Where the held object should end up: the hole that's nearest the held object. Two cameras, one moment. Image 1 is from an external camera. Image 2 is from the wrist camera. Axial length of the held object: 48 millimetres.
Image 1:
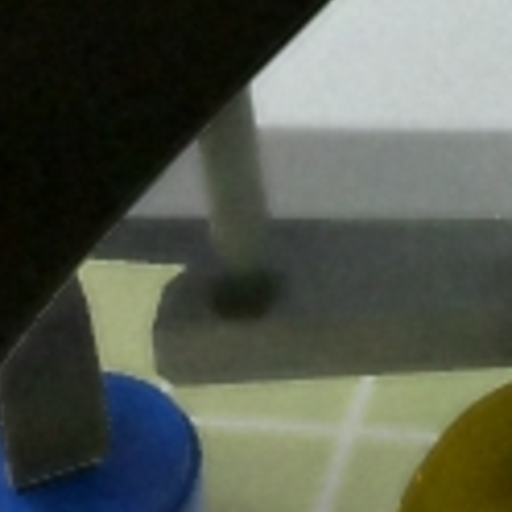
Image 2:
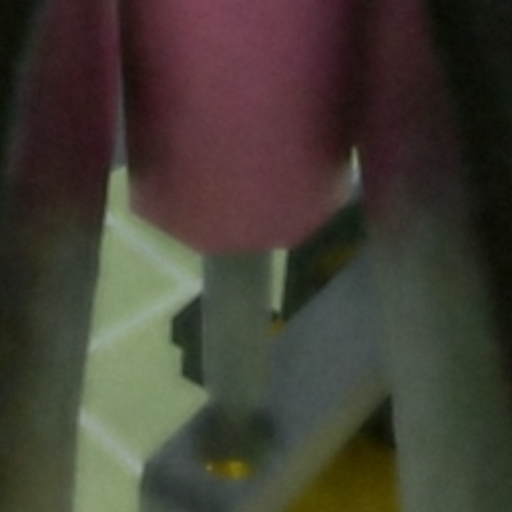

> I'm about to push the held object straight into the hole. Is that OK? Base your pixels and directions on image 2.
Not yet. Tilt the held object's top 3 degrees right and 4 degrees away from the camera, pivoting on its lower end. Shift the held object 0.7 mm towards the camera. Then guide it straight in.
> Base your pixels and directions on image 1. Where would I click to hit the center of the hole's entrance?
(243, 293)
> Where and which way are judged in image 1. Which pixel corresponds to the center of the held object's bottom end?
(249, 273)
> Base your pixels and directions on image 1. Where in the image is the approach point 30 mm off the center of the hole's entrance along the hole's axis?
(229, 10)
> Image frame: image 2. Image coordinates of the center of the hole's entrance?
(233, 441)
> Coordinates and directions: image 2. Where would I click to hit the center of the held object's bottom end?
(236, 417)
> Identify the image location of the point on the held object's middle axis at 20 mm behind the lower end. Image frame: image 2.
(236, 239)
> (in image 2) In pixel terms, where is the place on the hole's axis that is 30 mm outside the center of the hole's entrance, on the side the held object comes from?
(259, 144)
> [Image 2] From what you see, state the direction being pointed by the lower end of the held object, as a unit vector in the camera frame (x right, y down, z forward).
[-0.04, 0.77, 0.64]
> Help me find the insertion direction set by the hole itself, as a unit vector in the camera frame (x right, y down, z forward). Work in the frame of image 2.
[-0.09, 0.81, 0.57]
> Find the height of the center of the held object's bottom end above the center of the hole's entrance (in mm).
2.0
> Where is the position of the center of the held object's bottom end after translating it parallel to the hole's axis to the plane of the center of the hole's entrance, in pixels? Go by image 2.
(234, 434)
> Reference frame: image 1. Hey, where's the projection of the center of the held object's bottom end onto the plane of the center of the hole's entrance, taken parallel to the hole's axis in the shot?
(250, 291)
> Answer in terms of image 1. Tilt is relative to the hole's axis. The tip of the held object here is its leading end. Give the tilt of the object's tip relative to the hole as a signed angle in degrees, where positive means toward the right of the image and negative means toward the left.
+5°
